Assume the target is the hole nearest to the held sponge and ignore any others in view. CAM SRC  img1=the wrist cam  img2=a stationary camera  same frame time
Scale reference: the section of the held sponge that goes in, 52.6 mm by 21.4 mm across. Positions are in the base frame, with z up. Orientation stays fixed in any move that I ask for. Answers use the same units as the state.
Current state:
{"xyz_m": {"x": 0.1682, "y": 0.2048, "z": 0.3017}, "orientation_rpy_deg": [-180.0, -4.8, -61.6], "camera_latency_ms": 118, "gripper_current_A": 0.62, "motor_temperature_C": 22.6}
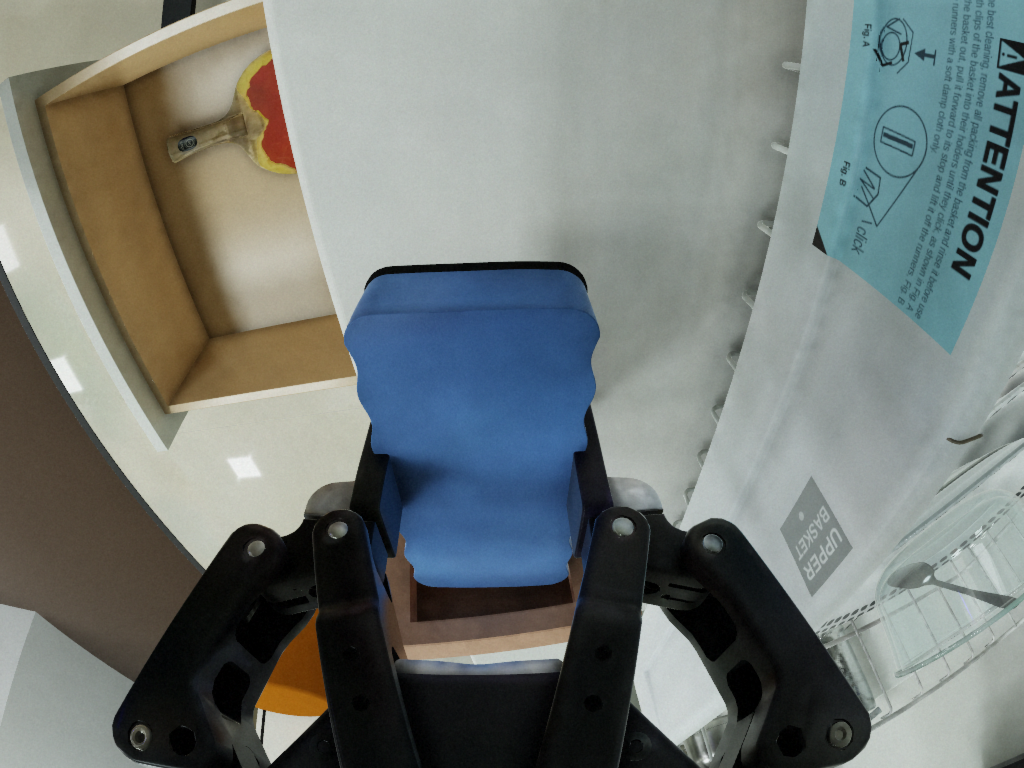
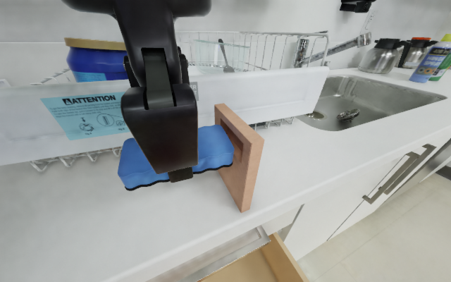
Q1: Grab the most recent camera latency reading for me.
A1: 118 ms
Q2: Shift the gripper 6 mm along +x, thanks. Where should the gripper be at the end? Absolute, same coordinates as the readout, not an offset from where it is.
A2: {"x": 0.1742, "y": 0.2048, "z": 0.3017}
